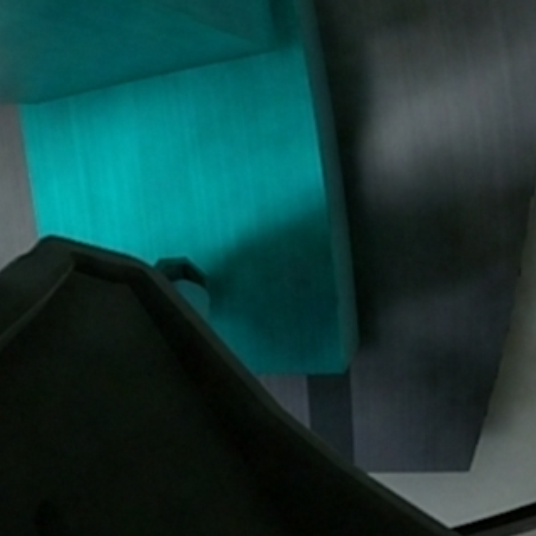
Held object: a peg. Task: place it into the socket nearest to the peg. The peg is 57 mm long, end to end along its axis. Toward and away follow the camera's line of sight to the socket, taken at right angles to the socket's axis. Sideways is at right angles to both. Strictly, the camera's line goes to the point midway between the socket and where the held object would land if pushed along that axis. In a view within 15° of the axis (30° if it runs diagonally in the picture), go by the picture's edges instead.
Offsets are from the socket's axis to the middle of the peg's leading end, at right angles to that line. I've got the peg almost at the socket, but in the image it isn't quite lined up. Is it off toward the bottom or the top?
bottom
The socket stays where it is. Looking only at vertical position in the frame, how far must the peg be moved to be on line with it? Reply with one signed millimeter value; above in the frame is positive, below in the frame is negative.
+2 mm
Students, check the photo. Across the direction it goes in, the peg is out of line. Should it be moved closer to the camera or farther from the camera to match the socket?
Farther
